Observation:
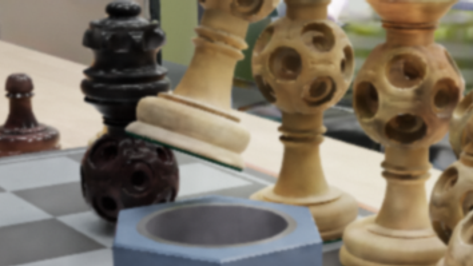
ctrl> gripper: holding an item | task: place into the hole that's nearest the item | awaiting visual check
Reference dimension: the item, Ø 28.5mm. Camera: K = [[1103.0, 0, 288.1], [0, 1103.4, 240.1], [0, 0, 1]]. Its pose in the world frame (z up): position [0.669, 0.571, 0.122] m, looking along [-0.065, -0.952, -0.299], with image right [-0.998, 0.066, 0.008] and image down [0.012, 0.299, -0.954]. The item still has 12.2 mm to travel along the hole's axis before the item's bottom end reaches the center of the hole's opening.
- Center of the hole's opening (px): (216, 223)
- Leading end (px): (183, 153)
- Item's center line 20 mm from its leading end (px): (210, 69)
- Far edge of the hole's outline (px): (215, 204)
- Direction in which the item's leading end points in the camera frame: [-0.31, 0.95, 0.04]
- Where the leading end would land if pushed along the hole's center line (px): (184, 204)
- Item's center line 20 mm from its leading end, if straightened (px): (181, 65)
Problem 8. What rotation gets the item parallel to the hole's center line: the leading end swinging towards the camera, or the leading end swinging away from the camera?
Away
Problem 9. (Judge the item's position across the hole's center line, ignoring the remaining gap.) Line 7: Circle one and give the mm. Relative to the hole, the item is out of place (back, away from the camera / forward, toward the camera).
Back, away from the camera, 16.0 mm
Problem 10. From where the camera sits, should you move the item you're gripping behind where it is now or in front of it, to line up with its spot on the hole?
In front
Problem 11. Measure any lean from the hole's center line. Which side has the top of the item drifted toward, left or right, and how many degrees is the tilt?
Right, 19°
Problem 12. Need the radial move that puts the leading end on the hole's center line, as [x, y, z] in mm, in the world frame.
[-7.3, 15.9, 0.0]
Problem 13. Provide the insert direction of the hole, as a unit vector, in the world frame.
[0.00, 0.00, -1.00]
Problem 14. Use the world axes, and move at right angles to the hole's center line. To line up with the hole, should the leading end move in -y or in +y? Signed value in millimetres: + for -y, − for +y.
-15.9
